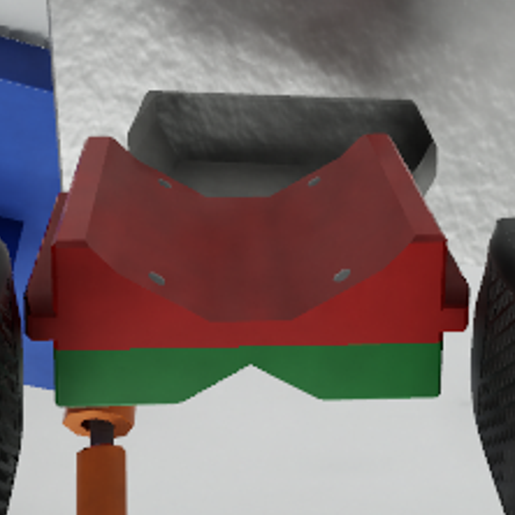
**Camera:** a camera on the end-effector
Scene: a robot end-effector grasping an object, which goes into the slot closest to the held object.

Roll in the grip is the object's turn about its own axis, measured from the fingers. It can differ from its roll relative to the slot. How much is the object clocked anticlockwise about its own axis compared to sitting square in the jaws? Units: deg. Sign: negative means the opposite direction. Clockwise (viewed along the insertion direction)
-1
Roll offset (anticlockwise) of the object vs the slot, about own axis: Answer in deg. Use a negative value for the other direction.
-2
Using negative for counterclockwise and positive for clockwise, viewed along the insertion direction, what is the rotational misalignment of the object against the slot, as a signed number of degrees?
+2°
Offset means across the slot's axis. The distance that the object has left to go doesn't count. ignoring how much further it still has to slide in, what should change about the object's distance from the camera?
make it farther
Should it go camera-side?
No.
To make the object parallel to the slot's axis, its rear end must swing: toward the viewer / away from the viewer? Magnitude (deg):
9° away
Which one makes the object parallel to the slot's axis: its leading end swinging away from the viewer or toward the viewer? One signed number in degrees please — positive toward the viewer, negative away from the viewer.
+9
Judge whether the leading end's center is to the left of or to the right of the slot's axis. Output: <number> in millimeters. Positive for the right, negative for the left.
-3.2
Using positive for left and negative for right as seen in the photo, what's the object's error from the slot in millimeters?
+3.2 mm
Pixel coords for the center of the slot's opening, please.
(279, 154)
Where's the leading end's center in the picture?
(238, 199)
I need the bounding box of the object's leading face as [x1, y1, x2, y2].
[64, 132, 408, 265]
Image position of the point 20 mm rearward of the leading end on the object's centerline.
(244, 260)
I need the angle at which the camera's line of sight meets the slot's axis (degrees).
26
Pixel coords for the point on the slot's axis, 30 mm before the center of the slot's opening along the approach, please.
(245, 246)
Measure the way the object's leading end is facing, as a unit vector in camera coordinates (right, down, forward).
[-0.07, -0.17, 0.98]
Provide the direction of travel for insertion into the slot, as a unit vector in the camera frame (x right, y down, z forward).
[0.16, -0.25, 0.95]
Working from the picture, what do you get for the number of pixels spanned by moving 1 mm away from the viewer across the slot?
5.7
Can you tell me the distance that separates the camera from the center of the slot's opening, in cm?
17.7 cm
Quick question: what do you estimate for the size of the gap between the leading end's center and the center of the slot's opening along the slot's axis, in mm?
23.1
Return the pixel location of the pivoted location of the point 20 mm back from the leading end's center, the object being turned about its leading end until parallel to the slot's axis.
(208, 272)
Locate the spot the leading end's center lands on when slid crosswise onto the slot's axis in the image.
(254, 222)
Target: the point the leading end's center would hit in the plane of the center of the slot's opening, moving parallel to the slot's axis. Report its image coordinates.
(265, 133)
